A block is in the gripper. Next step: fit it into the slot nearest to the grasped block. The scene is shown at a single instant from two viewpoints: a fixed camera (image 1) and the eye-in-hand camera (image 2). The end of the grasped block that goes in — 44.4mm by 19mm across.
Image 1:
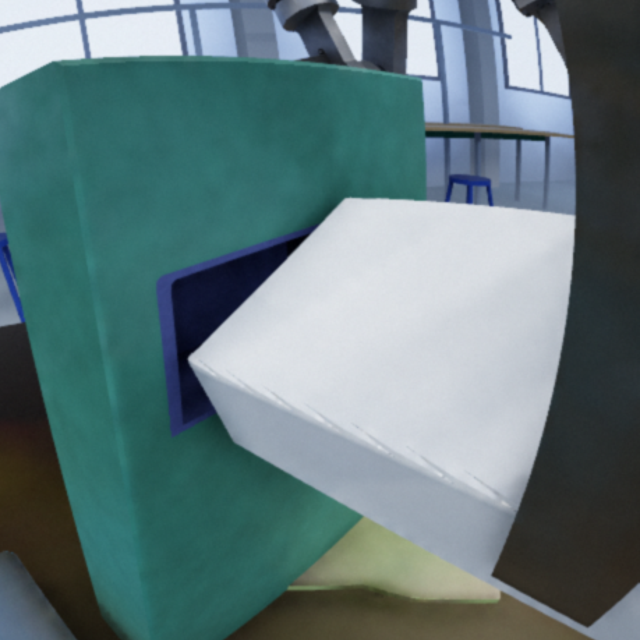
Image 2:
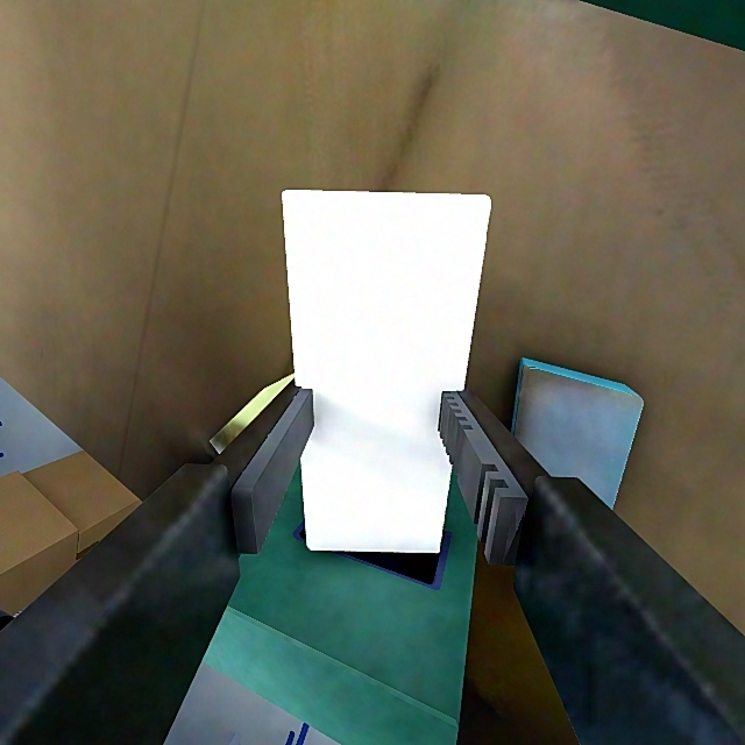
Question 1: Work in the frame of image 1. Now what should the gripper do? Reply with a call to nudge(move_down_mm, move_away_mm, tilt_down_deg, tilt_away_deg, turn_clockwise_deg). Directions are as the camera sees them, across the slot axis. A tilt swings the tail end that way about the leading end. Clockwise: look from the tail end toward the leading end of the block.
nudge(0.1, 0.6, 3, 4, 22)
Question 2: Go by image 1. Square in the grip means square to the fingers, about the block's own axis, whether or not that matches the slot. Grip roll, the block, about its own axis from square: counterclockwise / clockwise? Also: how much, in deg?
1 degree counterclockwise
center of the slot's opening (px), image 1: [286, 308]
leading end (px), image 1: [294, 309]
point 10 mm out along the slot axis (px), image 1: [334, 323]
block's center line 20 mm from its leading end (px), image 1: [398, 335]
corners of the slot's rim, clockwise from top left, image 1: [169, 281], [358, 217], [355, 325], [183, 425]
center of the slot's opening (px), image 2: [372, 534]
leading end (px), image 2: [373, 530]
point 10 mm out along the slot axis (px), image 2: [372, 511]
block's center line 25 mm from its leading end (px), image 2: [374, 473]
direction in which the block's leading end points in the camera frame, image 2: [-0.02, 0.94, 0.35]
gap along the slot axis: 0.0022 m
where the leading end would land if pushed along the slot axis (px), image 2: [373, 535]
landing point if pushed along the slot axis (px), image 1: [284, 306]
